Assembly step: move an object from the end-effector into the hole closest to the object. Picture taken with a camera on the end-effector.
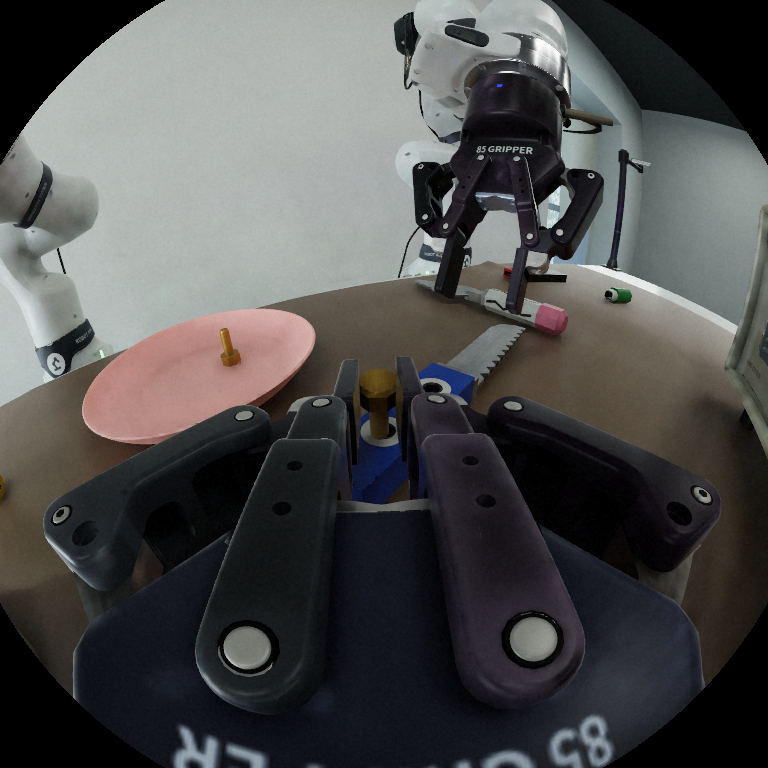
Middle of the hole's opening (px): [383, 430]
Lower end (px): [379, 434]
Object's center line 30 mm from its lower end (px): [377, 381]
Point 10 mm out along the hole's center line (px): [382, 413]
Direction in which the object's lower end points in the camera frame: [0.02, 0.76, 0.64]
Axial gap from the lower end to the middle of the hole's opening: 2.6 mm
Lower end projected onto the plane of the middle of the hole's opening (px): [379, 438]
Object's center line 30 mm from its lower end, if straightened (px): [377, 375]
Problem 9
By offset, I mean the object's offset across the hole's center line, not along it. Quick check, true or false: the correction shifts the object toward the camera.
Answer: False
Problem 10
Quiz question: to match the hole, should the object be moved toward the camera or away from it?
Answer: Away from it
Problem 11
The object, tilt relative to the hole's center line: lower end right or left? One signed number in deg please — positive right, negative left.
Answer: 0
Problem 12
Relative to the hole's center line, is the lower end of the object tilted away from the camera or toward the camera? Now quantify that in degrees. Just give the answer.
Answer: Away, 8 degrees
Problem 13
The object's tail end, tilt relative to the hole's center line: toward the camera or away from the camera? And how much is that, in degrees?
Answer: Toward, 8 degrees
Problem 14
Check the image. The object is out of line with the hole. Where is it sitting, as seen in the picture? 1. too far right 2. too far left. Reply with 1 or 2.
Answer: 2
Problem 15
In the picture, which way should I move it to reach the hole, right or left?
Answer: right
